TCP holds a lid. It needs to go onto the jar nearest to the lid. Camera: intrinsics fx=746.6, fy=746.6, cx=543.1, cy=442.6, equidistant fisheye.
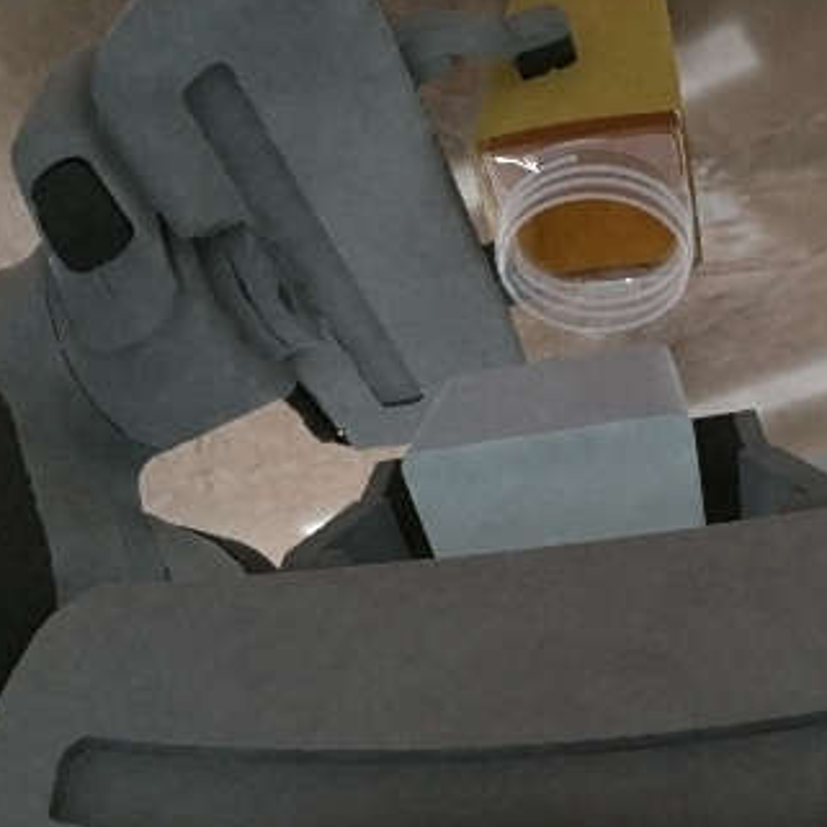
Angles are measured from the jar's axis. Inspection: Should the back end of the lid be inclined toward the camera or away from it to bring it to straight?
The back end should be inclined 25° away from the camera.

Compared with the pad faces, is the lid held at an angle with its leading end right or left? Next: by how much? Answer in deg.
1° right

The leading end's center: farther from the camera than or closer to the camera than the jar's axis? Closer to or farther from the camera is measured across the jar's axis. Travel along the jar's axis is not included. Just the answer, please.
farther
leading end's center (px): [575, 455]
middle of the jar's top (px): [594, 270]
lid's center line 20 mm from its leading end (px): [571, 507]
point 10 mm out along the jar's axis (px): [594, 298]
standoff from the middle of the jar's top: 42.5 mm
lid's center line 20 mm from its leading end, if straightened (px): [572, 532]
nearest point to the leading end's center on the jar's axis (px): [591, 408]
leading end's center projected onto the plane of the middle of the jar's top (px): [581, 321]
